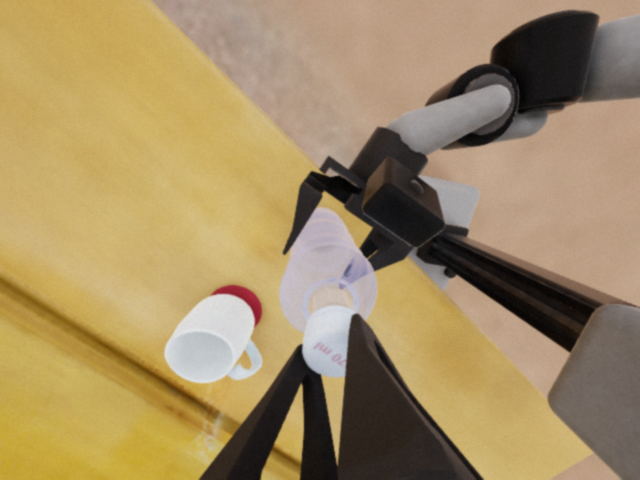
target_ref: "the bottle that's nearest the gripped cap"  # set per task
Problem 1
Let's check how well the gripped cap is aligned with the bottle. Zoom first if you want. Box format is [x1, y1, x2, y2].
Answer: [290, 290, 390, 390]
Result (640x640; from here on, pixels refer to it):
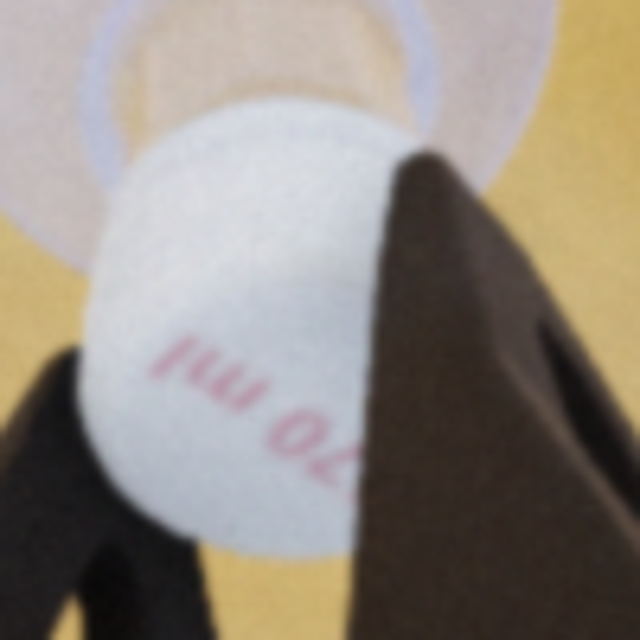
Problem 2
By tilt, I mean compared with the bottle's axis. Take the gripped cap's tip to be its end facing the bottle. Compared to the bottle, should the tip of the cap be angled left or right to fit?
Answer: Left.
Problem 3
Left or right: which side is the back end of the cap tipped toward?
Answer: Left
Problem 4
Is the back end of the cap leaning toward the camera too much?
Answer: No
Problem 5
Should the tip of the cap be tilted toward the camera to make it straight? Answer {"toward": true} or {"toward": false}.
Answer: {"toward": false}
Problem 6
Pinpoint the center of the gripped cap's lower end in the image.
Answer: (286, 244)
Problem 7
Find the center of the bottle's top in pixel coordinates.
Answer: (276, 196)
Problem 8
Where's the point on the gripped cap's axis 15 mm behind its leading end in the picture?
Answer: (291, 383)
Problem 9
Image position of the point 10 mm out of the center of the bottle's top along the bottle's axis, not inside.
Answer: (287, 268)
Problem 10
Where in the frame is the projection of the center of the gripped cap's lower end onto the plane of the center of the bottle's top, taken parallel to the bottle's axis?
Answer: (282, 218)
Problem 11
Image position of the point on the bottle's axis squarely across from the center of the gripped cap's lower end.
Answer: (280, 221)
